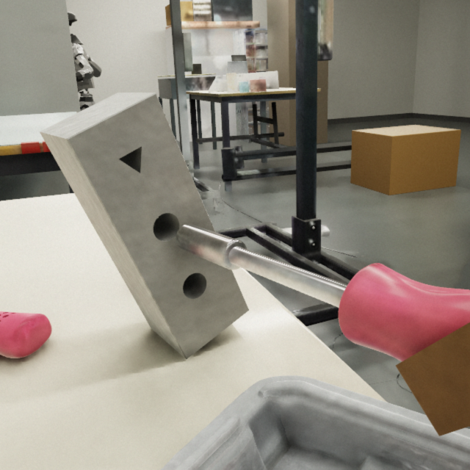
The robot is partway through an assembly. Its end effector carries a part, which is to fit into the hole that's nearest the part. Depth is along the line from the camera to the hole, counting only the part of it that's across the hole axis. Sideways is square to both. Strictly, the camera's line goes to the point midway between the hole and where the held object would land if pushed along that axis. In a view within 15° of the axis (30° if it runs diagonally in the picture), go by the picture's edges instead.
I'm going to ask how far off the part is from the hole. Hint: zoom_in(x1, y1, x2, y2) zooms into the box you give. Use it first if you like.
zoom_in(130, 170, 250, 290)
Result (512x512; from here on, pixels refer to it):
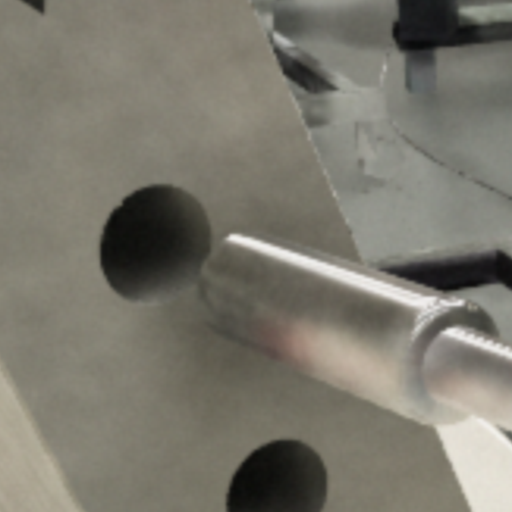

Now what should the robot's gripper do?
Tilt the part's rear end 2 degrees toward the bottom of the picture, pivoting on its leading end. Move the part 4.9 mm toward the viewer. Then push it straight in.

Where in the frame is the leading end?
[244, 286]

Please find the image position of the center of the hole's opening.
[156, 245]

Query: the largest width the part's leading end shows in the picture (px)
113 px

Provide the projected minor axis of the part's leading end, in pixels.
98 px

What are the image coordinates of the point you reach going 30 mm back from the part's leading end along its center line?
[429, 356]

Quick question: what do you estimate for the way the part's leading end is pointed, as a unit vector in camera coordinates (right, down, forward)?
[-0.55, -0.18, 0.81]

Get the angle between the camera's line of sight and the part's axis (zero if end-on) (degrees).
31 degrees

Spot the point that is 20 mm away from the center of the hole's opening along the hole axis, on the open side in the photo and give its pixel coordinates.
[264, 297]

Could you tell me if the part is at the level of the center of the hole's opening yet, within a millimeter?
No

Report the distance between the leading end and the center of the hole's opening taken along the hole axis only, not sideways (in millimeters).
8.7 mm

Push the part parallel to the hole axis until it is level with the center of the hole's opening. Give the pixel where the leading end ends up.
[199, 264]

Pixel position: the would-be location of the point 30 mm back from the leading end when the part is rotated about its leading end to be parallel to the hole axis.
[431, 375]
